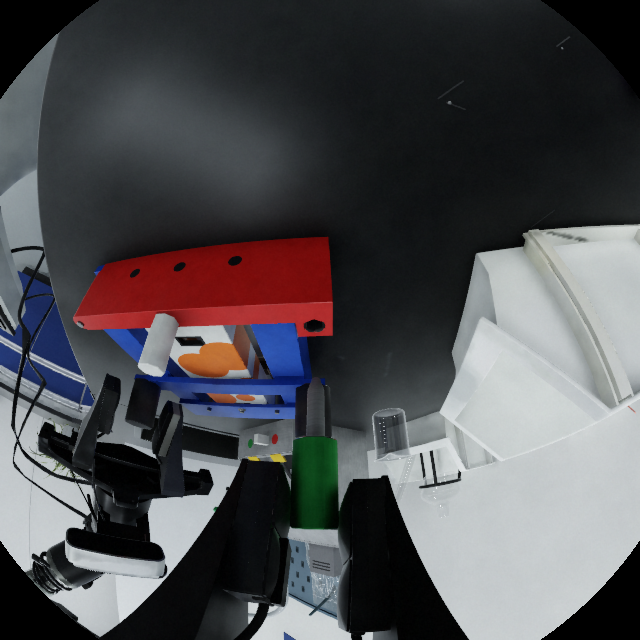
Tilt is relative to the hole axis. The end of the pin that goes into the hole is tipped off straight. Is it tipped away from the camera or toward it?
away
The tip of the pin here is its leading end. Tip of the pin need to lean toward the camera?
Yes
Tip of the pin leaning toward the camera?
No
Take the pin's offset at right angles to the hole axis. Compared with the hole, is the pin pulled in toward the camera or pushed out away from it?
Pulled in
